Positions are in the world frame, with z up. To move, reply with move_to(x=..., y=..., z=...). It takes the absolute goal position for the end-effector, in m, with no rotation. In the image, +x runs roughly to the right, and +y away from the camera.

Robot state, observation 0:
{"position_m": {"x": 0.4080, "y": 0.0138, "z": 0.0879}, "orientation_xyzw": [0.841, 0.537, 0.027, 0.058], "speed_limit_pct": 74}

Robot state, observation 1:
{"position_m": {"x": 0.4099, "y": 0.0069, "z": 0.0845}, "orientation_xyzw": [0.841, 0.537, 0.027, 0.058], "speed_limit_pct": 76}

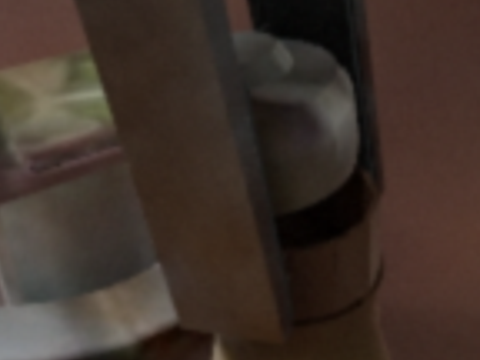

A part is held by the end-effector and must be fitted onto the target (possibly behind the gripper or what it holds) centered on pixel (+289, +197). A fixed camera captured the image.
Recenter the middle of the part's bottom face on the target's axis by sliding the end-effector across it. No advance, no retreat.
move_to(x=0.4162, y=0.0015, z=0.0845)

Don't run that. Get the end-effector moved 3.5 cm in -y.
move_to(x=0.4099, y=-0.0281, z=0.0845)

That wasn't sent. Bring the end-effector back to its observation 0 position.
move_to(x=0.4080, y=0.0138, z=0.0879)
